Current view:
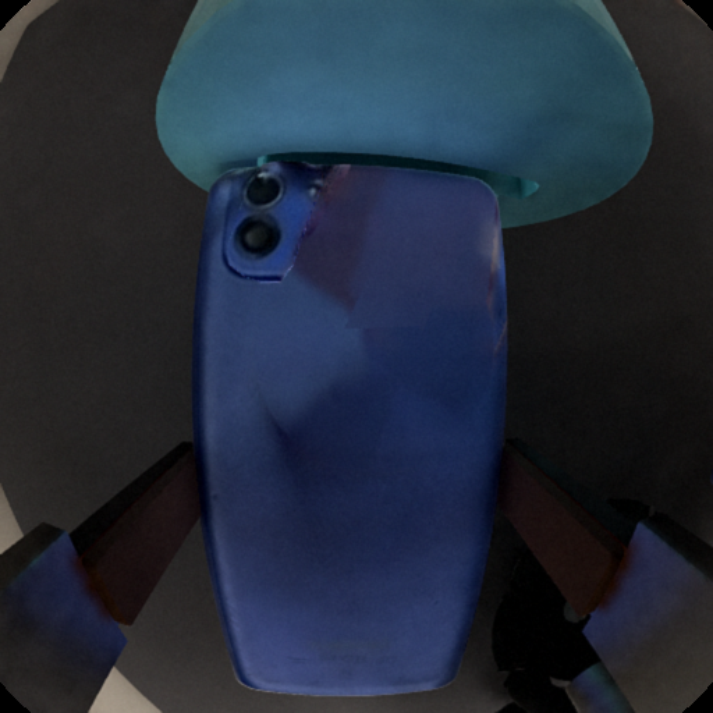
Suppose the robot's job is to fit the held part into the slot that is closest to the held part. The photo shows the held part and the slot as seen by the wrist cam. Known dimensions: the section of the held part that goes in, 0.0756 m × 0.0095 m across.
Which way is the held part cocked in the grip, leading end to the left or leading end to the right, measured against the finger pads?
right
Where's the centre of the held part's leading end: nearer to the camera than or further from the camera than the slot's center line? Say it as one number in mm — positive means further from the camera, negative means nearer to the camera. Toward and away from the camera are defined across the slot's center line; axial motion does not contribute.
-5.9
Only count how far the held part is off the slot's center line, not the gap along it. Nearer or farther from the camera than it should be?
nearer
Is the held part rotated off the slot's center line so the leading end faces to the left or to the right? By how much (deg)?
left, 1.2°
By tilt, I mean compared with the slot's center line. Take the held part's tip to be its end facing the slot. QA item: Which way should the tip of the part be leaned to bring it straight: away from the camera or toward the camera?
The tip should be leaned 6.2° toward the camera.
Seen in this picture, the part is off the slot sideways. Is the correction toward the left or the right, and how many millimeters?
Toward the right, 13.4 mm
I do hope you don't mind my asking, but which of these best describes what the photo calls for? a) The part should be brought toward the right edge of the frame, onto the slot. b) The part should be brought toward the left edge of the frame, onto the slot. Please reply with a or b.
a
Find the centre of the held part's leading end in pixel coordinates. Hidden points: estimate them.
(355, 168)
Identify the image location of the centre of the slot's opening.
(405, 169)
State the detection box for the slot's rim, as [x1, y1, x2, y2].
[257, 152, 535, 198]
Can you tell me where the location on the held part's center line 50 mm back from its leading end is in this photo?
(350, 365)
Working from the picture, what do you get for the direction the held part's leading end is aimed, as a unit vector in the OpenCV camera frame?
[0.02, -1.00, 0.02]
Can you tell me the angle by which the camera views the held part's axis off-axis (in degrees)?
56.4°
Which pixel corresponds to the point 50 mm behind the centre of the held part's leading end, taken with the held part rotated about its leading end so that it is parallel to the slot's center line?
(348, 363)
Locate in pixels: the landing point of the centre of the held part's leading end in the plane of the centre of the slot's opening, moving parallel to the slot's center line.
(355, 158)
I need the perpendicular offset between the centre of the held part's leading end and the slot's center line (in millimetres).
14.6 mm
